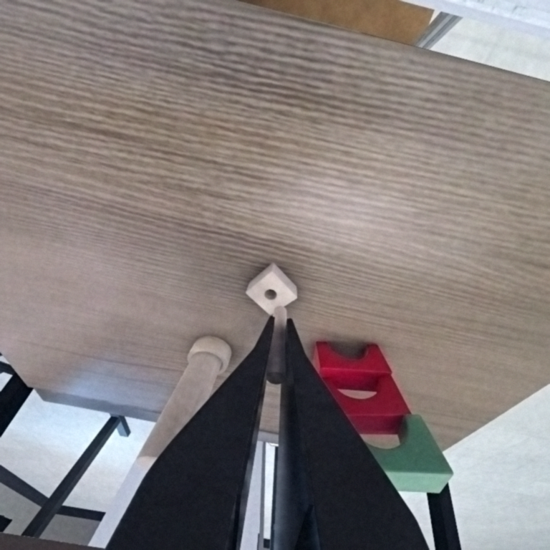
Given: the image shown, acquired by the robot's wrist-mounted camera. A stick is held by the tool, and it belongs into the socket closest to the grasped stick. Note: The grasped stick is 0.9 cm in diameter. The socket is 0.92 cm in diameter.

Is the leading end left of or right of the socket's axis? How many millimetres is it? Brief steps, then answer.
Leading end at (280, 310), socket at (270, 295)
Gap along the axis ≈ 16.1 mm
Pushed straight in, it lands at (281, 297)
Its miss has a component of 10.8 px right
Scale that way ≈ 1.29 px/mm
Offset = 10.8 / 1.29 = 8.4 mm
So: 8.4 mm right

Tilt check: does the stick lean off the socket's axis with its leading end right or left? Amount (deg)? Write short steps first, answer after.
Leading end at (280, 310)
30 mm back along its center line: (278, 345)
If it were straight, that would be at (277, 346)
The difference has a component of 0.1 px right
At about 1.83 px/mm, that's 0.1 / 1.83 = 0.1 mm
Its rear end leans asin(0.1 / 30) = 0° that way
So: 0 degrees

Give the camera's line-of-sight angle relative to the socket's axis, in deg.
34

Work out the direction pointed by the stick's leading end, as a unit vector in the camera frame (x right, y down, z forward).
[0.07, -0.45, 0.89]

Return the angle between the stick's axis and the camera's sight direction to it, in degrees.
38
